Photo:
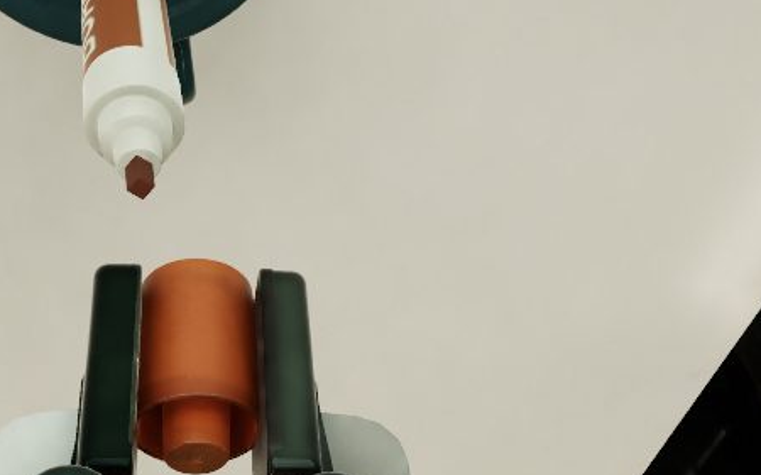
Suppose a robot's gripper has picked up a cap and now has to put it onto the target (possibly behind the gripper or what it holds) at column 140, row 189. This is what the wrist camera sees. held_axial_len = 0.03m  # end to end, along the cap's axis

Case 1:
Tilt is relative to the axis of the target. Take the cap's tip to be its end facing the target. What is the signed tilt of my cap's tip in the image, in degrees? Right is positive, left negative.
5.8°
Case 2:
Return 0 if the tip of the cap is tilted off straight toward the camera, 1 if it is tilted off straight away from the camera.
0
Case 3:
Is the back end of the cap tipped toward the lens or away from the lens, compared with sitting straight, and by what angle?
Away from the lens, 4.1°
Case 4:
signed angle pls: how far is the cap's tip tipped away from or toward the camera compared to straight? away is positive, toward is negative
-4.1°
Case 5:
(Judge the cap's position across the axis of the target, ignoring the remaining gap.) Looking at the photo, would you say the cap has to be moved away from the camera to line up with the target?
No
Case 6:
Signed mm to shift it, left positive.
7 mm
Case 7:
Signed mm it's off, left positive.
-7 mm
